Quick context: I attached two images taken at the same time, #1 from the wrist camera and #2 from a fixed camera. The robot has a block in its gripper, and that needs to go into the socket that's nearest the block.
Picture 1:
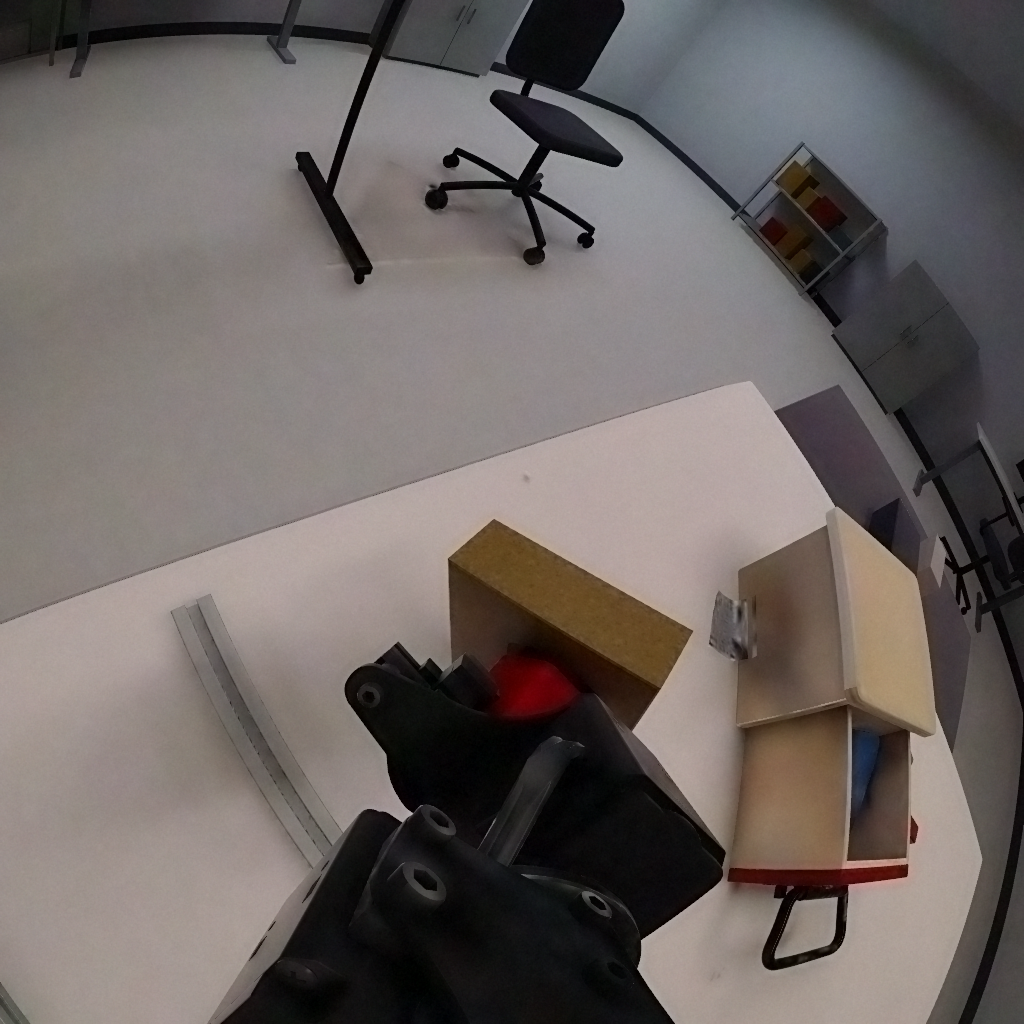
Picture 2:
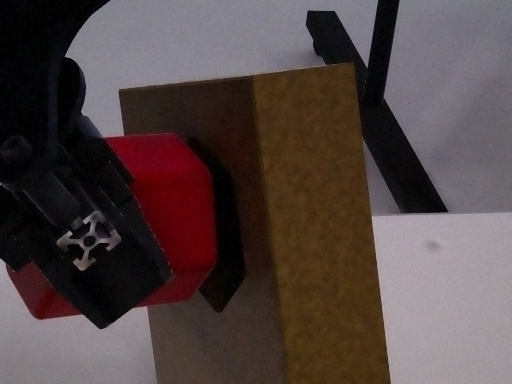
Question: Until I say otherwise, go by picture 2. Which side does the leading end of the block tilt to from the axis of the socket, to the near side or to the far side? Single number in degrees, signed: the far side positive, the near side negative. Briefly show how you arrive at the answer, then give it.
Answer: If it were straight, the block would be seen about 67° from end-on
It's seen about 65° from end-on
Its back end leans 67 - 65 = 2° to the near side, so its leading end points to the far side
Final answer: 2

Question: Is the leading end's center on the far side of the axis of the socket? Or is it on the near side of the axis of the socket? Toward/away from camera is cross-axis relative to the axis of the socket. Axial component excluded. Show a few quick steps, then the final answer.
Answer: Picture 2: leading end at (184, 216), socket at (205, 224)
Picture 1: leading end at (543, 693), socket at (549, 685)
Let g be the gap along the axis, d the offset away from picture 2's camera, and s the offset downward in picture 2
s ≈ -3.0 mm
In picture 2 it looks 4.8 mm out along the axis: 0.92 g + 0.4 d = 4.8
In picture 1 it looks 0.0 mm across the axis (right is positive): -0.95 d + 0.3 s = 0.0
Solving: g = 5.6 mm, d = -0.9 mm
Final answer: Near side

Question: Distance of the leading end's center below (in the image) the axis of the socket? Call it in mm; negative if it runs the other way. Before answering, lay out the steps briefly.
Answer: Leading end at (184, 216), socket at (205, 224)
Gap along the axis ≈ 5.7 mm
Pushed straight in, it lands at (204, 212)
Its miss has a component of 11.6 px toward the top of the picture
Scale that way ≈ 3.9 px/mm
Offset = 11.6 / 3.9 = 3.0 mm
Final answer: -3.0

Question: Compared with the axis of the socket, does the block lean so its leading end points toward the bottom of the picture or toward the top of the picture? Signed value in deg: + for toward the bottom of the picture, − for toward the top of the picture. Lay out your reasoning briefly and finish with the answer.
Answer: Leading end at (184, 216)
10 mm back along its center line: (148, 219)
If it were straight, that would be at (148, 222)
The difference has a component of 2.9 px toward the top of the picture
At about 3.98 px/mm, that's 2.9 / 3.98 = 0.7 mm
Its back end leans asin(0.7 / 10) = 4° that way, so its leading end points toward the bottom of the picture
Final answer: 4
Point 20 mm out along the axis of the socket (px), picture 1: (518, 723)
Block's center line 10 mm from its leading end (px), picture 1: (528, 711)
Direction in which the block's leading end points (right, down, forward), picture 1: [0.56, -0.47, 0.68]
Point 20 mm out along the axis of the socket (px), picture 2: (133, 237)
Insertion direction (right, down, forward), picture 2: [0.89, -0.15, 0.44]
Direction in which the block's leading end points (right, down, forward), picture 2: [0.88, -0.08, 0.47]
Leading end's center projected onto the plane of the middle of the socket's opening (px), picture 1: (551, 682)
